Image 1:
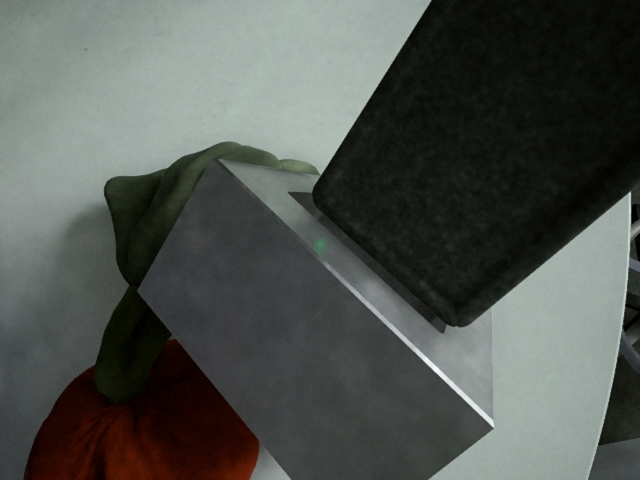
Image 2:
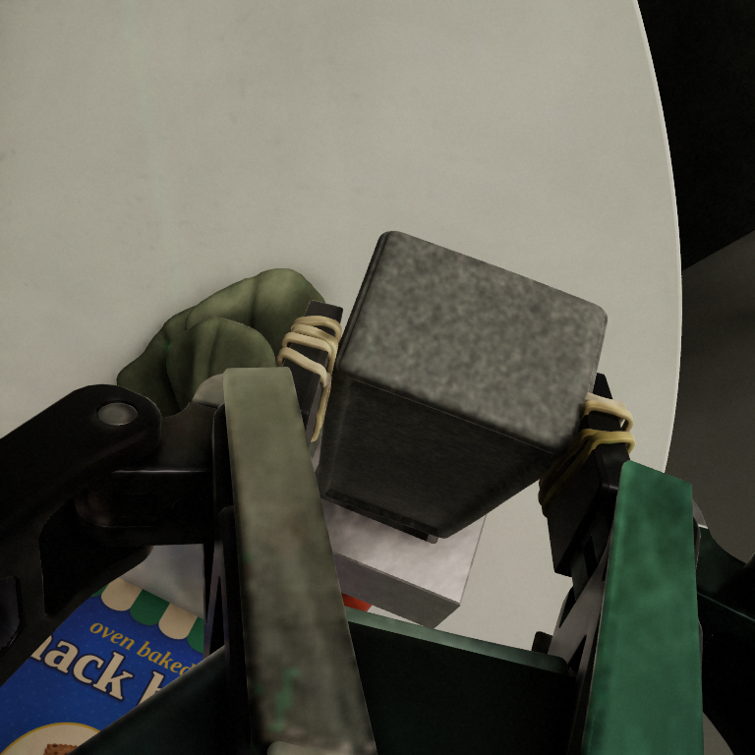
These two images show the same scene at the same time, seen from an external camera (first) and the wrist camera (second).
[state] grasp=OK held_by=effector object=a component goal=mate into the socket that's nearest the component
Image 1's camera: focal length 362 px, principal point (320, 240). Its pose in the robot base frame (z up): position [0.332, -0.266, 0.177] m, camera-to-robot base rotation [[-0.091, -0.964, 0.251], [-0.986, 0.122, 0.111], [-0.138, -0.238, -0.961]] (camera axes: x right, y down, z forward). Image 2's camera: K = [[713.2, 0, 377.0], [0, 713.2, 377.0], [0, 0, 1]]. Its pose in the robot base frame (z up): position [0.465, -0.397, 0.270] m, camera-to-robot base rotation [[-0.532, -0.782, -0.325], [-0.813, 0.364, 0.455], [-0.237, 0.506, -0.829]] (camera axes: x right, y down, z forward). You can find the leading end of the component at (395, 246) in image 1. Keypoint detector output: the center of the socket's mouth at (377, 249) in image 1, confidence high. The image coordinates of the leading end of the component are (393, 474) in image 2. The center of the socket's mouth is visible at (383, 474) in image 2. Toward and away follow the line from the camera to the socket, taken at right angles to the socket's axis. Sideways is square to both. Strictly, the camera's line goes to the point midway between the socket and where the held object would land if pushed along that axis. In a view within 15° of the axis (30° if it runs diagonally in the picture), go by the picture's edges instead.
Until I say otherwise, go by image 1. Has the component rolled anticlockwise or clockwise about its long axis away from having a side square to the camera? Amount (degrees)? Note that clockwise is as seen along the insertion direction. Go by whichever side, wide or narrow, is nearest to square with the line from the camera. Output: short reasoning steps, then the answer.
Across its leading end, its midline runs from (335, 194) to (461, 305)
Square to the camera, that would run from (333, 195) to (462, 302)
So it's rolled about 4° clockwise
Answer: Clockwise, 4°

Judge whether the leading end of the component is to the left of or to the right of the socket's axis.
Right

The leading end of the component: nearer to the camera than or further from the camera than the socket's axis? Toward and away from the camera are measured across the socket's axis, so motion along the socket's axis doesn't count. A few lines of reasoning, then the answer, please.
Image 1: leading end at (395, 246), socket at (377, 249)
Image 2: leading end at (393, 474), socket at (383, 474)
Let g be the gap along the axis, d the offset away from image 1's camera, and s the offset to the right in image 1
s ≈ 3.3 mm
In image 1 it looks 3.6 mm out along the axis: 0.96 g + 0.27 d = 3.6
In image 2 it looks 1.4 mm out along the axis: 0.4 g + 0.91 d + 0.14 s = 1.4
Solving: g = 3.9 mm, d = -0.7 mm
Answer: Nearer

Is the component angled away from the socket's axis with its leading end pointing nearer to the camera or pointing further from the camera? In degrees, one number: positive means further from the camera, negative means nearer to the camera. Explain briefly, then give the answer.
If it were straight, the component would be seen about 77° from end-on
It's seen about 66° from end-on
Its rear end leans 77 - 66 = 11° nearer to the camera, so its leading end points further from the camera
Answer: 11

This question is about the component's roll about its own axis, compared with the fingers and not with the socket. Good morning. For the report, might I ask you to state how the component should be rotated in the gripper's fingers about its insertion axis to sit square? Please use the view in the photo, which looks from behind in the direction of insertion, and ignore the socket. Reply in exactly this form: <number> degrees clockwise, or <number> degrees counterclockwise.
7 degrees counterclockwise

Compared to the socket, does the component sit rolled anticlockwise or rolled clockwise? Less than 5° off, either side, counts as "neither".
neither

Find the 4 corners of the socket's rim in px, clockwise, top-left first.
(284, 190), (335, 193), (456, 298), (442, 335)

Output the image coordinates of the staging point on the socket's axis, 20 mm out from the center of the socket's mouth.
(425, 192)

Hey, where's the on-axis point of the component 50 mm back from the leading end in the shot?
(542, 76)

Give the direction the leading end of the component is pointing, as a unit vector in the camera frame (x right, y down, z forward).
[-0.50, 0.71, 0.50]

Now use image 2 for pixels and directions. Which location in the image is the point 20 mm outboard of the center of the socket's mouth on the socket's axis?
(392, 451)

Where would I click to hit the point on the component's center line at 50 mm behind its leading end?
(415, 437)

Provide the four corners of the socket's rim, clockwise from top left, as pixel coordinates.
(334, 408), (463, 460), (435, 545), (297, 489)

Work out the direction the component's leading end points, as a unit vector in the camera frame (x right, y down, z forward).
[-0.10, 0.34, 0.94]

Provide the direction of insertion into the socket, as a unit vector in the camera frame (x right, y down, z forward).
[-0.15, 0.49, 0.86]

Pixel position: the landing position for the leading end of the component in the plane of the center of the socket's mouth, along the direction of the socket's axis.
(391, 478)

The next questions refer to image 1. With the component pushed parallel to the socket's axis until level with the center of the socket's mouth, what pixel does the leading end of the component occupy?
(386, 257)

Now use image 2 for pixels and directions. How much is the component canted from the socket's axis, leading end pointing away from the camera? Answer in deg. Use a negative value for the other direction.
10

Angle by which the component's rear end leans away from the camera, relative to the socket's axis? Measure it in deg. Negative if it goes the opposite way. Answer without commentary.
-10
